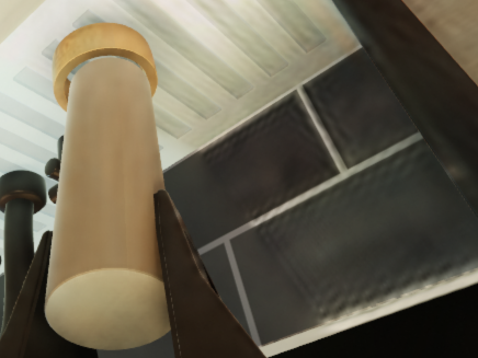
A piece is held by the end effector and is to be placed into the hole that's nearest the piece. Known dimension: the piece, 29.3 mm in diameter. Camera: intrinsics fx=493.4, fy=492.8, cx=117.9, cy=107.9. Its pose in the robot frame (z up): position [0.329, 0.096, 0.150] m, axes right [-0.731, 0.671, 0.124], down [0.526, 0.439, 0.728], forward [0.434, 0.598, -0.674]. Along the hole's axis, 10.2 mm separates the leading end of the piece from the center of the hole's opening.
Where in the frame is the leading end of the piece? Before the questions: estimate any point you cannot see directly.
(110, 92)
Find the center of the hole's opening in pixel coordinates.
(106, 88)
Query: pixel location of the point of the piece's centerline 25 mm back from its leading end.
(110, 134)
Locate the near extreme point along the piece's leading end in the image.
(105, 56)
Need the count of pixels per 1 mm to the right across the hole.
2.6
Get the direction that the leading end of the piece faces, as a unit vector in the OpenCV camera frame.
[-0.02, -0.56, 0.83]
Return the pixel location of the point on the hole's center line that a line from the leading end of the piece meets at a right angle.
(109, 107)
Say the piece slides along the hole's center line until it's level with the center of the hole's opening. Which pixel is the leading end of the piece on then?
(107, 73)
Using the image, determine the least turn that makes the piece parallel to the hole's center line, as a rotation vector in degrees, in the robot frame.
[-14, 5, 0]
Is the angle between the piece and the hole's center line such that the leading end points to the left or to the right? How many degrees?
5° right
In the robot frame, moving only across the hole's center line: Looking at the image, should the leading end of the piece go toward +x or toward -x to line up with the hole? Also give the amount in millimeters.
6 mm +x
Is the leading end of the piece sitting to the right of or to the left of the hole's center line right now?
Right
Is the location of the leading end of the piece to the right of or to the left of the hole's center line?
Right
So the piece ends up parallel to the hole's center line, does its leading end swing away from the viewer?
No
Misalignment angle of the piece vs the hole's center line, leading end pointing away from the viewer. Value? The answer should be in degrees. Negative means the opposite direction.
14
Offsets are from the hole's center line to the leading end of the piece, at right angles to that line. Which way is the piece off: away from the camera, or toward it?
toward
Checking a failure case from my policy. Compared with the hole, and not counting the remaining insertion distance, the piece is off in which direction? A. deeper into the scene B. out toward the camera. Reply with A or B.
B
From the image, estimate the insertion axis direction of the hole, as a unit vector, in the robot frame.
[0.00, 0.00, -1.00]
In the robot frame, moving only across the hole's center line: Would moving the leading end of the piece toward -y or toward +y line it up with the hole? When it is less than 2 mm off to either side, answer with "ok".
+y
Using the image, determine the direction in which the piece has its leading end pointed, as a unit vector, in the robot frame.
[0.08, 0.23, -0.97]
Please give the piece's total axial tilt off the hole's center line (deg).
14
